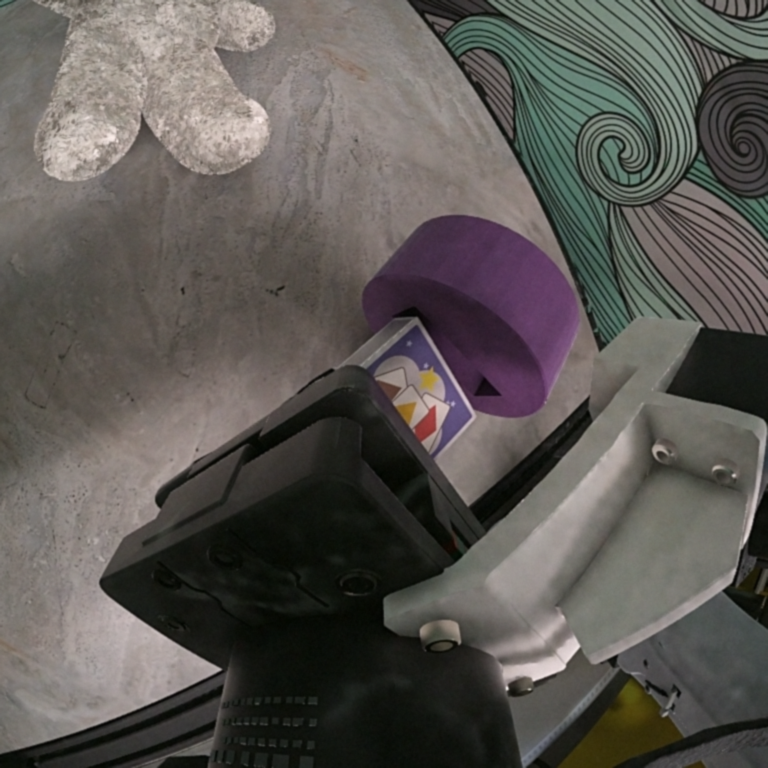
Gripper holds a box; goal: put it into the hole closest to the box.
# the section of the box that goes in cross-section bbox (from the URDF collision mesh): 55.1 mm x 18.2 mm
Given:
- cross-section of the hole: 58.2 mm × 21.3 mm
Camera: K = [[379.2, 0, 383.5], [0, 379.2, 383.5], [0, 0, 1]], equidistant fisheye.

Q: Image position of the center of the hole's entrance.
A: (447, 355)
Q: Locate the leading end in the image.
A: (438, 367)
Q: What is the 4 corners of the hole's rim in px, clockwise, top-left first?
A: (391, 315), (414, 305), (502, 395), (473, 396)
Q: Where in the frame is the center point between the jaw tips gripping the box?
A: (368, 429)
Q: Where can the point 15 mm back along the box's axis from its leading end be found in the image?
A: (415, 389)
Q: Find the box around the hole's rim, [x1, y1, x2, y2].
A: [391, 305, 502, 396]
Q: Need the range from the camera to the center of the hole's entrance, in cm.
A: 17.0 cm
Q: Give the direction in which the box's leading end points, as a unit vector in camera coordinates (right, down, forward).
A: [0.71, -0.65, 0.29]
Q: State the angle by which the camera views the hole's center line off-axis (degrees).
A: 64
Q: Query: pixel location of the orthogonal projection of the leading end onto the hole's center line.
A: (439, 368)
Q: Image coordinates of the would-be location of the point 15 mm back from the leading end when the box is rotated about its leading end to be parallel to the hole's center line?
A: (420, 394)
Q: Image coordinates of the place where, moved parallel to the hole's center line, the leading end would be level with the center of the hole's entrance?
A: (446, 355)
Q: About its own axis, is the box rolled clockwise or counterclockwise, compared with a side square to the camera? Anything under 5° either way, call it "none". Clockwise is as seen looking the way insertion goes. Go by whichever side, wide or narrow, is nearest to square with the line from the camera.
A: Clockwise
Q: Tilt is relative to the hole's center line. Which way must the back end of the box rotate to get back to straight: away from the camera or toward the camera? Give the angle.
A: Away from the camera, 2°
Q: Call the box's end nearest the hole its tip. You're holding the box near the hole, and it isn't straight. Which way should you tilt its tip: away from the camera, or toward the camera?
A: toward
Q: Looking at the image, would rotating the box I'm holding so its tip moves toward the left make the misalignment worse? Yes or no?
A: No
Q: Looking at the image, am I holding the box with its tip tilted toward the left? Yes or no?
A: No
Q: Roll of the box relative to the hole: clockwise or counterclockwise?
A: Clockwise
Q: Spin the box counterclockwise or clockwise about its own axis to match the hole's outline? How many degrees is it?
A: 9° counterclockwise
